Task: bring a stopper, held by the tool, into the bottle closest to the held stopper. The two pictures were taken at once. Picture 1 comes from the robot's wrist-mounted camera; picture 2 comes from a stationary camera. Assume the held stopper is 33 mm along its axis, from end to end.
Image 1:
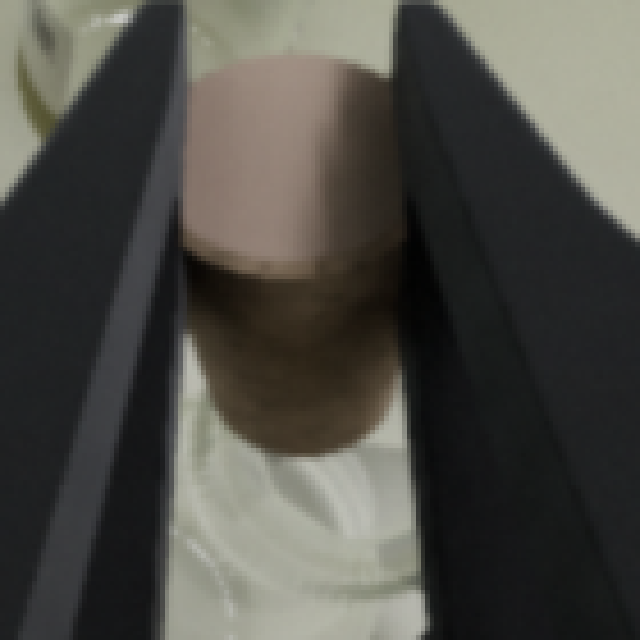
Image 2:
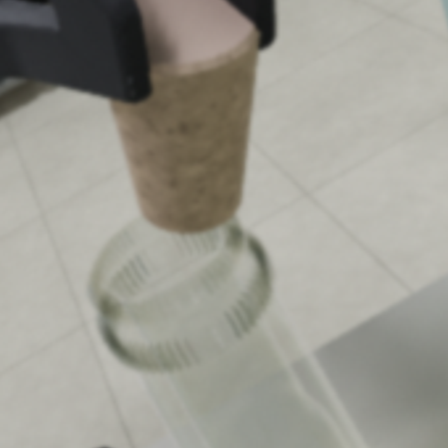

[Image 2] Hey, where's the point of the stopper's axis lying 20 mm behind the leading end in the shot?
x=182, y=99
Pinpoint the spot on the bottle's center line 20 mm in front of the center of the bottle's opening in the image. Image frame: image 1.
x=429, y=389
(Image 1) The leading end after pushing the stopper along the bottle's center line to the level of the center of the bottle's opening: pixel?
x=289, y=400
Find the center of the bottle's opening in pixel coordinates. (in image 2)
x=159, y=249
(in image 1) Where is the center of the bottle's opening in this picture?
x=371, y=435
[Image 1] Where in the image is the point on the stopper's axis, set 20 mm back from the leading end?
x=296, y=257
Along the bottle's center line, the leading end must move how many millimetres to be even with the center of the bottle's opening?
6.5 mm
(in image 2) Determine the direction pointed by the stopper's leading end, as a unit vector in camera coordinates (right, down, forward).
[0.03, 0.70, 0.71]
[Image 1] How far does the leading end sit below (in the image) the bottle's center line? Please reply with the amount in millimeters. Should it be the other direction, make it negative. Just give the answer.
-3.2
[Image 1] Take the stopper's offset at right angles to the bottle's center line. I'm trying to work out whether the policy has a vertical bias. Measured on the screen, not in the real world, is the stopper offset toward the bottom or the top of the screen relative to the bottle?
Top
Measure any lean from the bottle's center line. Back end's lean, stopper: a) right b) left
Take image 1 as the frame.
b
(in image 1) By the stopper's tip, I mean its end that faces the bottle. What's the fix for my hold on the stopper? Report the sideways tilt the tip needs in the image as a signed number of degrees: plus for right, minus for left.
-12.6°
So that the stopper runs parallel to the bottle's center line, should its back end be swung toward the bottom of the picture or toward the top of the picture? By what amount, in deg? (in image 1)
18.5 degrees down
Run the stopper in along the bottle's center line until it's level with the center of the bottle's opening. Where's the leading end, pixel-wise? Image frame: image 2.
x=205, y=230
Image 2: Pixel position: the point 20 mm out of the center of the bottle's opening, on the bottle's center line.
x=104, y=153
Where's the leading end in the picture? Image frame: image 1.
x=303, y=385
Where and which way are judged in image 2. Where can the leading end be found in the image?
x=190, y=199
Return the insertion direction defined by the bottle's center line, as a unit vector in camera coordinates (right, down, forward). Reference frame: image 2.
[0.38, 0.75, 0.54]
